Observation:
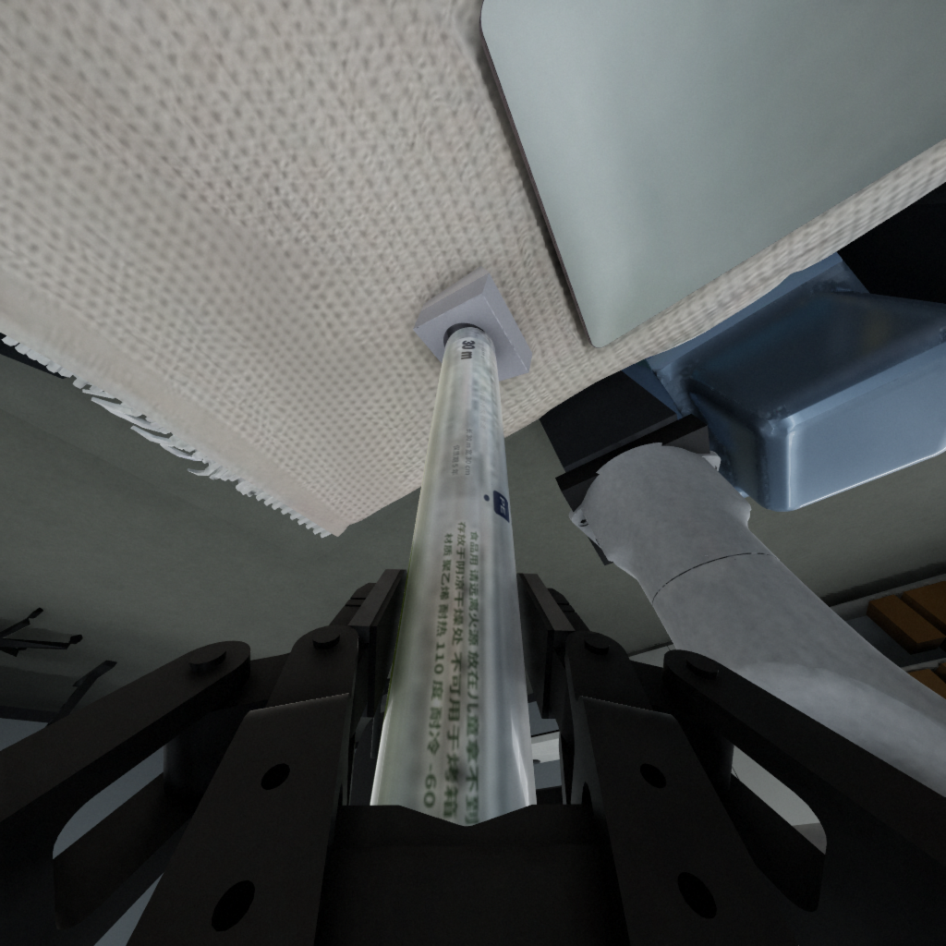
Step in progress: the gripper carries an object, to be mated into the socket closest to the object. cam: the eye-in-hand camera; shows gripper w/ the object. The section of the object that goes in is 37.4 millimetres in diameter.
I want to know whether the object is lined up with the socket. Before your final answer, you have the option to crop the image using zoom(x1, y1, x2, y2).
zoom(290, 290, 550, 550)
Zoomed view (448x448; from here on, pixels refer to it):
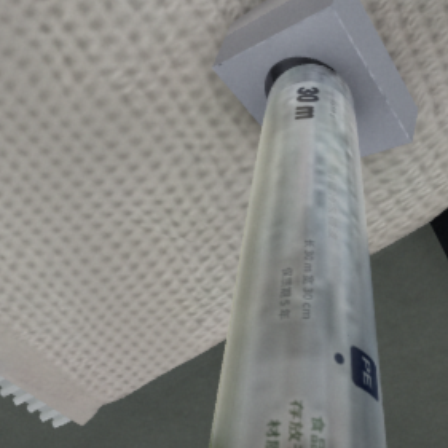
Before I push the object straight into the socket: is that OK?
No. Swing the object's tail end 7° left and 19° away from the camera, pivoting on its leading end. Shift the object 0.28 cm left and 0.08 cm away from the camera. Then slide it straight in.
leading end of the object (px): (310, 107)
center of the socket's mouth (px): (307, 96)
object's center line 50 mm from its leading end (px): (308, 172)
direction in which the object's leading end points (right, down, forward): [0.01, -0.75, 0.66]
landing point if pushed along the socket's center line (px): (313, 97)
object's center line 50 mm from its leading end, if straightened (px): (281, 198)
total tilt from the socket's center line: 20°
